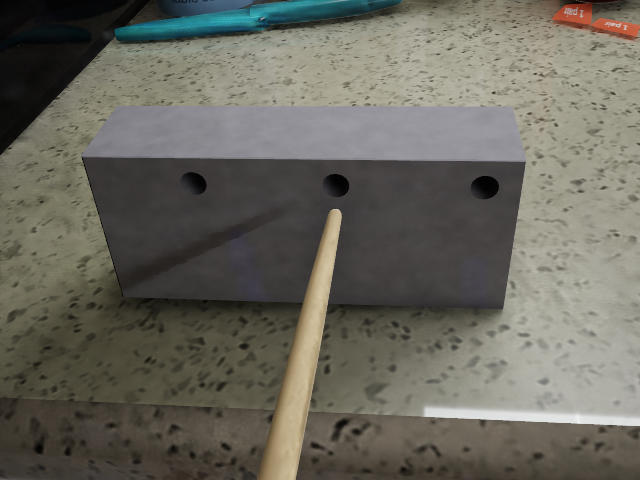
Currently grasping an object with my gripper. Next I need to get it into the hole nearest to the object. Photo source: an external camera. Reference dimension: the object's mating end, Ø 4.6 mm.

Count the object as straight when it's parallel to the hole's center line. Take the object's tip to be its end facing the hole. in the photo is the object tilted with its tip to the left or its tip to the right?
right
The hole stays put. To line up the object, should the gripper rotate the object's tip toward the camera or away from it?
Rotate the tip 4° toward the camera.
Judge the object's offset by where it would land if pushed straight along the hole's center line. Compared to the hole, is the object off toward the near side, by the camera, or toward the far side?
Toward the near side, 2.0 mm.
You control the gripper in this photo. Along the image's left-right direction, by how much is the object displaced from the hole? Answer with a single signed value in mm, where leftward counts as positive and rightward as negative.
-1.1 mm
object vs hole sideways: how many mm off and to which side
1.1 mm, right
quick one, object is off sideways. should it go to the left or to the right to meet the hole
to the left
